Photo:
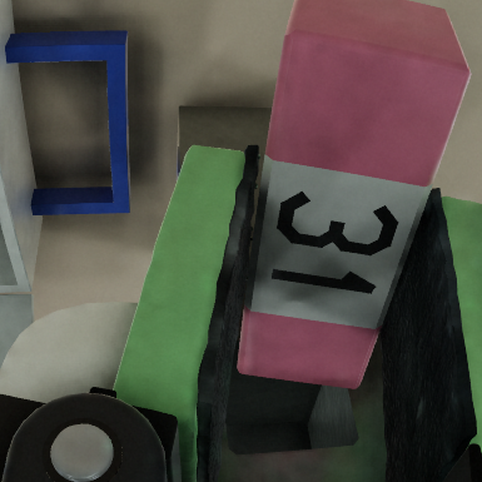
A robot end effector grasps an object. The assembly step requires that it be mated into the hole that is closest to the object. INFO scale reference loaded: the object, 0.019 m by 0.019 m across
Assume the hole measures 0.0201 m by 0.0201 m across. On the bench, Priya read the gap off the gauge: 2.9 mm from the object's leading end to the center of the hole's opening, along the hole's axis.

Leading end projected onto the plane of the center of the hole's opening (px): [298, 348]
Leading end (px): [301, 338]
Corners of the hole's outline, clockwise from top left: [217, 341], [336, 336], [360, 444], [229, 455]
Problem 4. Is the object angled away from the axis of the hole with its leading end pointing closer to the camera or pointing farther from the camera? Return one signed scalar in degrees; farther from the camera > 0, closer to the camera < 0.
-6
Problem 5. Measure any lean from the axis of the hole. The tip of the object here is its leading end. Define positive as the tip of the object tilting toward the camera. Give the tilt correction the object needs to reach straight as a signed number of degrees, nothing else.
-6
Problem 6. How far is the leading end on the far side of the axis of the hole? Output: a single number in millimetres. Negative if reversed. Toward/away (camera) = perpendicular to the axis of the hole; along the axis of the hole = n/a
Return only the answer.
9
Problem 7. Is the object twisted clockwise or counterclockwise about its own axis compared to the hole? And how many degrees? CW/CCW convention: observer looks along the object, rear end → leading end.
Clockwise, 13°
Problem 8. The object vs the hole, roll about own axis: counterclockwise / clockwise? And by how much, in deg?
Clockwise, 13°
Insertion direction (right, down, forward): [-0.23, 0.62, 0.75]
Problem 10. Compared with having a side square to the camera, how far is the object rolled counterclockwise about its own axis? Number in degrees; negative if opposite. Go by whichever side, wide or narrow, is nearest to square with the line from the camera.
7
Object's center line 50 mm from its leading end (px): [371, 48]
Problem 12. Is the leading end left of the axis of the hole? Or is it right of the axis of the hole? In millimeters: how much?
0 mm
